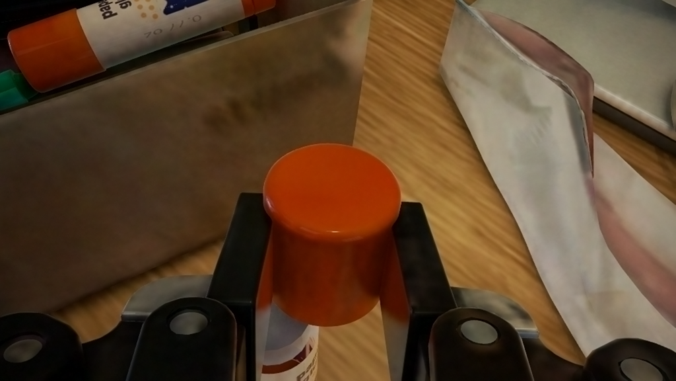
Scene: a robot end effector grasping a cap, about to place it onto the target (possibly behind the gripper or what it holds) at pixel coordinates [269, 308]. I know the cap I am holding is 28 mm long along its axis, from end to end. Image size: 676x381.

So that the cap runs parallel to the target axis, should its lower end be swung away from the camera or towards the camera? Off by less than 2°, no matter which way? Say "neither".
away

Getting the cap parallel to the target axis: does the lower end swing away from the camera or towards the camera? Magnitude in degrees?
10° away

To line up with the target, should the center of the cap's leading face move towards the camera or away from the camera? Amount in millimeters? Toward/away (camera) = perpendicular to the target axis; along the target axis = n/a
2 mm away

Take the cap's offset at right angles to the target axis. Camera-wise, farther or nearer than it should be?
Nearer

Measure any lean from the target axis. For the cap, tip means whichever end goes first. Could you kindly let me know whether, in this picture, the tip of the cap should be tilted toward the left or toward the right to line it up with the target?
The tip should be tilted toward the right.

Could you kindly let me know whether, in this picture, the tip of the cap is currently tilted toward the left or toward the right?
The tip is tilted toward the left.

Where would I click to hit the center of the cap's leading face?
(325, 275)

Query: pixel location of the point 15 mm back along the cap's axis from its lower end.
(329, 230)

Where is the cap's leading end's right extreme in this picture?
(384, 274)

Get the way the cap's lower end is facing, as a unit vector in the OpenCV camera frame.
[-0.08, 0.71, 0.70]

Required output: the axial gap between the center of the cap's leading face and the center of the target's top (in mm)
20

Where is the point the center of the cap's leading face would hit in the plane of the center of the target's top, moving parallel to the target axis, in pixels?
(322, 311)

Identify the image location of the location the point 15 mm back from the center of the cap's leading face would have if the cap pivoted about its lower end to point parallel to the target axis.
(327, 241)

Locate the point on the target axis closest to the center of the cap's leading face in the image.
(264, 271)
